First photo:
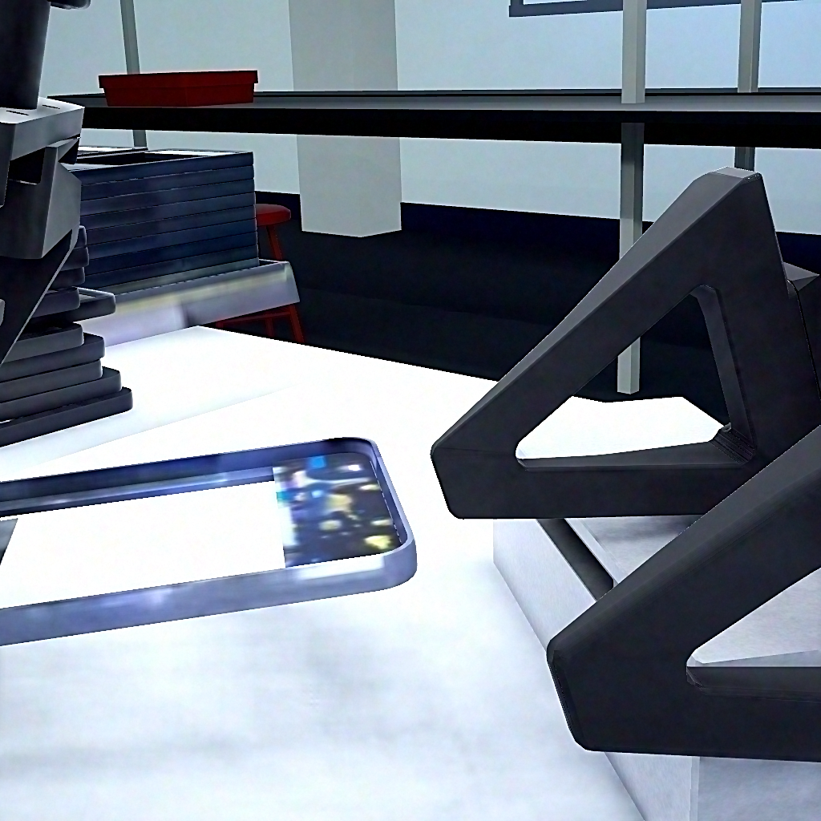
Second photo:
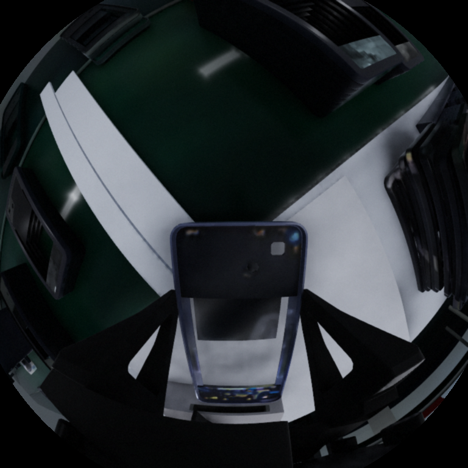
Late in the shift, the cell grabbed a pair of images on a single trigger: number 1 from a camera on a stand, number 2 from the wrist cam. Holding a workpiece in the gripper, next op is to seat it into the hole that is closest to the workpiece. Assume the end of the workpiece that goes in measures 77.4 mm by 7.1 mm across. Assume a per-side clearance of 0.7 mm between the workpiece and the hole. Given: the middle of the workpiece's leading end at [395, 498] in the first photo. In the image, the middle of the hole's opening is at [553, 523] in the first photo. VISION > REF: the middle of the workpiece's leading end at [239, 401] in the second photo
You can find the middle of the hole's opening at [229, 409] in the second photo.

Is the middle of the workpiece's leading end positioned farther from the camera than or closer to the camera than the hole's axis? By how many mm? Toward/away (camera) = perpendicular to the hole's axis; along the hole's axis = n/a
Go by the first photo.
farther, 8.5 mm
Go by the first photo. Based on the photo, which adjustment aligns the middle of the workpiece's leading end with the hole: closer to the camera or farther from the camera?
closer
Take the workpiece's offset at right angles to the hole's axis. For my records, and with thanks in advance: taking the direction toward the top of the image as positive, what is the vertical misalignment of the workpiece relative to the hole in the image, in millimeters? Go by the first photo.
+8.7 mm
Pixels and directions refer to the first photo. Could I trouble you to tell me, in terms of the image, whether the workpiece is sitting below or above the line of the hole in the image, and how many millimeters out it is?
Above, 8.7 mm
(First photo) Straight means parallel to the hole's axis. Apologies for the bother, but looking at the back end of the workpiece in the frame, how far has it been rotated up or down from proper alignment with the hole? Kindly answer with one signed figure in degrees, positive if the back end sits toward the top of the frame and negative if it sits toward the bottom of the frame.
-3°
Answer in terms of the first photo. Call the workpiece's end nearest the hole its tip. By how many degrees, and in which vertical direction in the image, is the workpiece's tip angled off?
3° up
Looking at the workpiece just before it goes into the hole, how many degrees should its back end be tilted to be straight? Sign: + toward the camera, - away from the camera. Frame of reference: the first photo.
+2°
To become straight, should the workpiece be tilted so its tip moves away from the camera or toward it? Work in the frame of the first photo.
It should be tilted so its tip moves away from the camera.
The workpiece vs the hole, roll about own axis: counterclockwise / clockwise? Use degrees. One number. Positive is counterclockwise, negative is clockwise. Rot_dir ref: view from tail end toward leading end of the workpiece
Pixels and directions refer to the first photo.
0
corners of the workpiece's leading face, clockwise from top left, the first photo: [375, 437], [418, 542], [422, 575], [378, 464]
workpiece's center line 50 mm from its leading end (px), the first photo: [164, 531]
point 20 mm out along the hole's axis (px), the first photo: [462, 532]
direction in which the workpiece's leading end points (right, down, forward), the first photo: [0.98, -0.13, 0.12]
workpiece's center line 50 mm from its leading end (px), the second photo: [239, 372]
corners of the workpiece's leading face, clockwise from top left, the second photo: [203, 397], [274, 396], [275, 402], [202, 402]
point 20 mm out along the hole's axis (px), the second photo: [228, 402]
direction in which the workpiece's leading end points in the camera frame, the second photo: [0.01, 0.99, 0.13]
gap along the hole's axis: 32.3 mm
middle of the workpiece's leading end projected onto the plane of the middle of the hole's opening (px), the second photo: [239, 413]
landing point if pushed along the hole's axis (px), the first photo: [539, 485]
